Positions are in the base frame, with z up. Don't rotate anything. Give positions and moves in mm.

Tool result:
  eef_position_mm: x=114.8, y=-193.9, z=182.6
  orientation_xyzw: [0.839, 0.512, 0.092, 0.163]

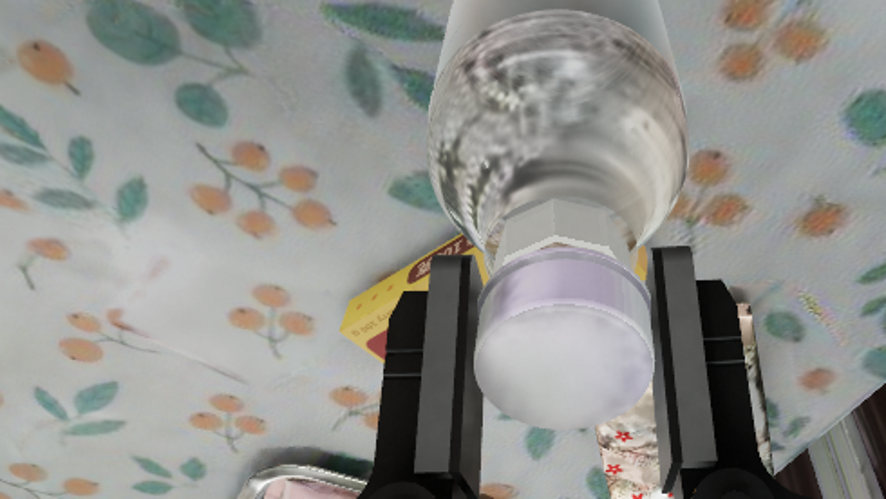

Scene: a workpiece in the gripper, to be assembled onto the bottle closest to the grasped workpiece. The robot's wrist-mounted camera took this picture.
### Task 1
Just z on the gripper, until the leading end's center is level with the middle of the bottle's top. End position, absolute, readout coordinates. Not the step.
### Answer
x=114.8, y=-193.9, z=175.5
